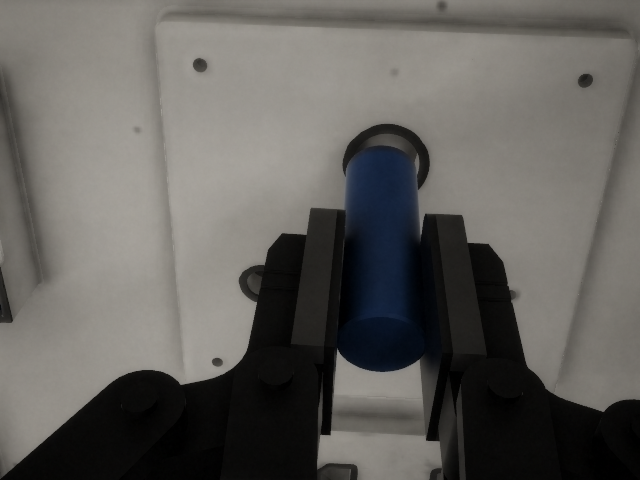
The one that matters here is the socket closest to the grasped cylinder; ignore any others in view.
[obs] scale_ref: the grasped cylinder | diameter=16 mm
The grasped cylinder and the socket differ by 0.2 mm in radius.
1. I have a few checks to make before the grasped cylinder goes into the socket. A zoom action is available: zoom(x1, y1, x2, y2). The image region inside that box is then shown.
zoom(210, 0, 550, 340)
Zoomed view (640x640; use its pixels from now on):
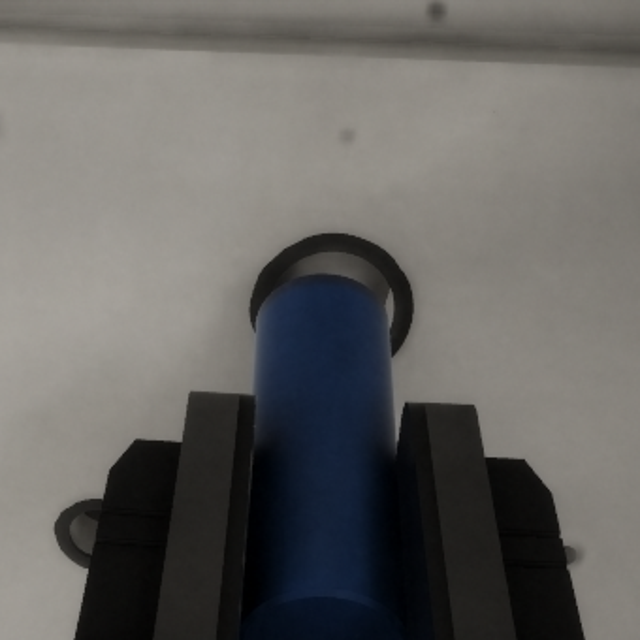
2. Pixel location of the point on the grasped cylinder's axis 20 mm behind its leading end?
[322, 435]
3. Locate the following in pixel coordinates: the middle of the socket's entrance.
[331, 310]
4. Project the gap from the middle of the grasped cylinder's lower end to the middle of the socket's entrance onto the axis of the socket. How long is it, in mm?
17.3 mm
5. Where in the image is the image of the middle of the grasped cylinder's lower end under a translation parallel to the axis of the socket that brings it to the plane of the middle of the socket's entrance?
[319, 270]
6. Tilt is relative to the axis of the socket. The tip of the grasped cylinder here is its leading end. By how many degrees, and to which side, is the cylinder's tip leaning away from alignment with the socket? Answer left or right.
2 degrees, right
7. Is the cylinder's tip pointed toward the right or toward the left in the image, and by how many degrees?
Toward the right, 2°
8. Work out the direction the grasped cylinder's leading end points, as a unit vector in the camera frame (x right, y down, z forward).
[0.06, -0.67, 0.74]
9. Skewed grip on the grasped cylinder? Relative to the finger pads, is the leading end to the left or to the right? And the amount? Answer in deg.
0 degrees
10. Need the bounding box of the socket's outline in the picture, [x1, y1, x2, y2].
[268, 251, 394, 367]
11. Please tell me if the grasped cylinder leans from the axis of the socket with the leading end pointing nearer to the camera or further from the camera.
nearer
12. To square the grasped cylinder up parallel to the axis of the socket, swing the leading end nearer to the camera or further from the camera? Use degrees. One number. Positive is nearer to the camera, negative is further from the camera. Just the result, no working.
-12
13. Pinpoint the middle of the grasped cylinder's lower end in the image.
[322, 325]
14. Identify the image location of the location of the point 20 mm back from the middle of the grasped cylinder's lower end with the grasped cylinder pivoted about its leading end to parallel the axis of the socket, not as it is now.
[326, 404]
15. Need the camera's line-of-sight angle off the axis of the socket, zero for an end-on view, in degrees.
24 degrees
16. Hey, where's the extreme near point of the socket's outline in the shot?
[327, 251]
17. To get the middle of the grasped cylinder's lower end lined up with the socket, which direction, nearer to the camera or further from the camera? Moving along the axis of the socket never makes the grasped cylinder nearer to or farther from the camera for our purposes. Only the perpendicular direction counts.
further
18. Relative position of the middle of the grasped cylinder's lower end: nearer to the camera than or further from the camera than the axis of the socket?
nearer
